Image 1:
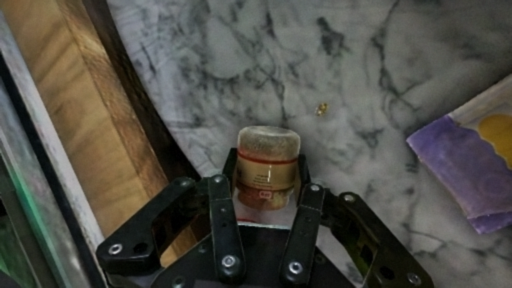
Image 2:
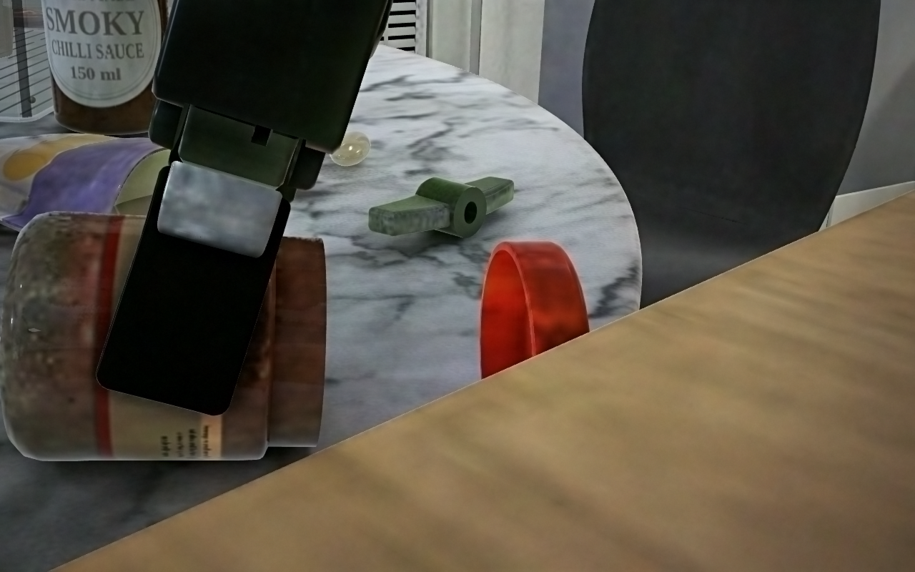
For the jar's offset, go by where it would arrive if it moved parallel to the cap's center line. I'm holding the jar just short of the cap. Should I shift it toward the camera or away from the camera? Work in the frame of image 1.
I should shift it away from the camera.

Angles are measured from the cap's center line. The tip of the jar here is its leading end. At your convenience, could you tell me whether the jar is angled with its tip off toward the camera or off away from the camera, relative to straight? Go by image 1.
Away

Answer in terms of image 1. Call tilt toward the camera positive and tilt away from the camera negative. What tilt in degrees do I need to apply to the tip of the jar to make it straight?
+3°

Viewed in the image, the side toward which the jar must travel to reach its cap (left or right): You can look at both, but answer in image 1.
Left

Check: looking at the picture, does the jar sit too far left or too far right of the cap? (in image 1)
Too far right
